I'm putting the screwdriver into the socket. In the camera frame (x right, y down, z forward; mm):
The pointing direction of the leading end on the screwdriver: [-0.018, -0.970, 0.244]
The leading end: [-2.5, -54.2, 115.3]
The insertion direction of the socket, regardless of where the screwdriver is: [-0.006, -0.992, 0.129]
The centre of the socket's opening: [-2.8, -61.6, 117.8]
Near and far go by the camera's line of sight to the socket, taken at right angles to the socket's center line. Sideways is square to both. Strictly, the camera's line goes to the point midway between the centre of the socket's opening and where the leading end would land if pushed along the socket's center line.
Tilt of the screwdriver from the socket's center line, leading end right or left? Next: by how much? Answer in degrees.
0.5° left
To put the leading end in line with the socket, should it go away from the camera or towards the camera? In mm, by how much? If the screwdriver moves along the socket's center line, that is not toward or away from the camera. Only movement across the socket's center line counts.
1.5 mm away
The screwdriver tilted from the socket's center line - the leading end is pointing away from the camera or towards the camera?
Away
